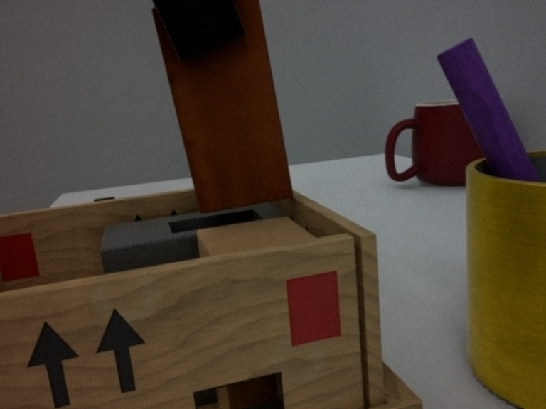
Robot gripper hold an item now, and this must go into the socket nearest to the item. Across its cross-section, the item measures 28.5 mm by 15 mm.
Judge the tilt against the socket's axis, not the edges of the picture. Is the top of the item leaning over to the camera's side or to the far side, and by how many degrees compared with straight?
To the camera's side, 5.0 degrees.

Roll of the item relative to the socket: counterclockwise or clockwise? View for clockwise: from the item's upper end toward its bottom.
clockwise

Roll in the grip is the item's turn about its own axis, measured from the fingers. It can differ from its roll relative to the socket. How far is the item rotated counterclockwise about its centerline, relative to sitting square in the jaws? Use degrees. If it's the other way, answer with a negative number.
-9.5

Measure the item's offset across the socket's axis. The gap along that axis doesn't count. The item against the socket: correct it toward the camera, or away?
away

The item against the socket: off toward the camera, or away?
toward the camera

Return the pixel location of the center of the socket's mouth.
[215, 220]

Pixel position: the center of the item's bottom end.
[247, 199]

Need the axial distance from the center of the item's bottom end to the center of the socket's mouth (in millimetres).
7.9 mm

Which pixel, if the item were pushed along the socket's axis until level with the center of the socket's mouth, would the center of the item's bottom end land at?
[249, 223]

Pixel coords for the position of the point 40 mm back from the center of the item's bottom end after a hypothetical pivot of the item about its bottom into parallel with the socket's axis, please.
[233, 66]
